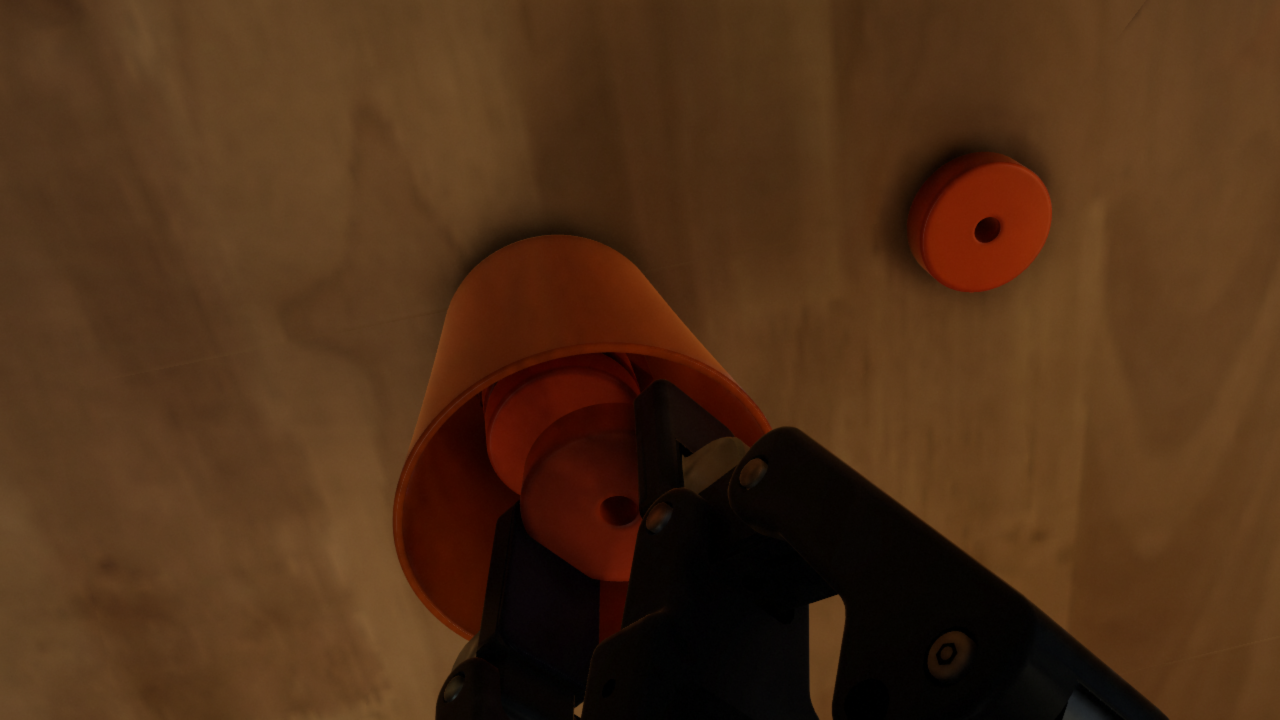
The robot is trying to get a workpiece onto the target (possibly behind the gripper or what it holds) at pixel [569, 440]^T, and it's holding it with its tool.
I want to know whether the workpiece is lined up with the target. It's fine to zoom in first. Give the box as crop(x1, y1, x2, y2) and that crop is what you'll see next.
crop(400, 170, 790, 560)
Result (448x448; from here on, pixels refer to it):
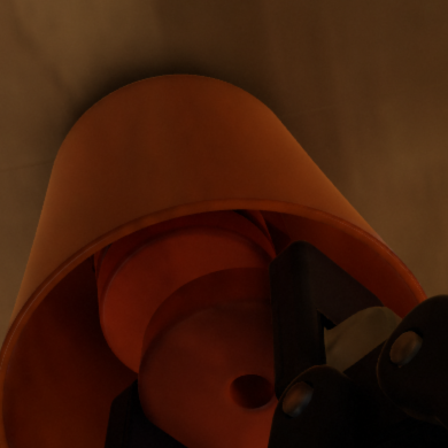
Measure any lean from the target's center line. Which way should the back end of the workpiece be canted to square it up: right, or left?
It should be canted right.
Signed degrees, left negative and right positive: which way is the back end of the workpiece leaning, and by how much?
-9°
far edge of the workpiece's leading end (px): (269, 434)
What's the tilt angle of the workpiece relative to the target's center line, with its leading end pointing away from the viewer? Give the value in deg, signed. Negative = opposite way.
-1
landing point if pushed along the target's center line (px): (227, 264)
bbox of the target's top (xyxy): [99, 229, 286, 387]
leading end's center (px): (251, 353)
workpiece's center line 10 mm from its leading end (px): (250, 392)
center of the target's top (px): (194, 310)
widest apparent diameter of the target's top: 190 px
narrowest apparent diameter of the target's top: 157 px
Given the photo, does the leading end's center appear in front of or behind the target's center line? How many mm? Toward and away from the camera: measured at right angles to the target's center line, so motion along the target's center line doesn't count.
in front, 8.5 mm
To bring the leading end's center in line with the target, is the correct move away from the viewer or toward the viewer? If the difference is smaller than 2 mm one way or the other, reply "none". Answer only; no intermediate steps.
away
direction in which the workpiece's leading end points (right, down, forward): [-0.01, -0.52, 0.85]
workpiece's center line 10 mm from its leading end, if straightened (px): (260, 389)
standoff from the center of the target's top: 29.6 mm
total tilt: 10°
